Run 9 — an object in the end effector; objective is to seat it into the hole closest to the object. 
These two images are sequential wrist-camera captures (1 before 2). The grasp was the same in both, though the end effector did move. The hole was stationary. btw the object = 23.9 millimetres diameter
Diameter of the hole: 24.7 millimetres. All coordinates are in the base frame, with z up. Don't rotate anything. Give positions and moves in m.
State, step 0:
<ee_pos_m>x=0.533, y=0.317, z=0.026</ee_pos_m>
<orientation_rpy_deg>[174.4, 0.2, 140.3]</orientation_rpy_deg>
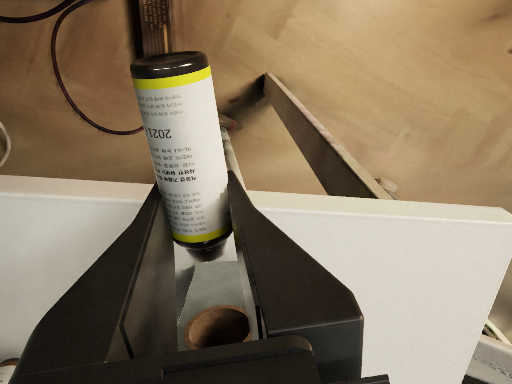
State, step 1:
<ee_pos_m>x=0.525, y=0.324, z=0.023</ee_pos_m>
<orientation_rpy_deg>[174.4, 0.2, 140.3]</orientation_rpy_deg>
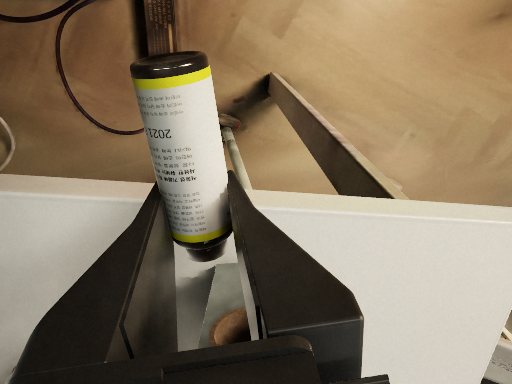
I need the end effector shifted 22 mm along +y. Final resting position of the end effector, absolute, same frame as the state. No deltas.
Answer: x=0.525, y=0.346, z=0.023

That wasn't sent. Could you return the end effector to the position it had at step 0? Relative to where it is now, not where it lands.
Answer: x=0.008, y=-0.007, z=0.003
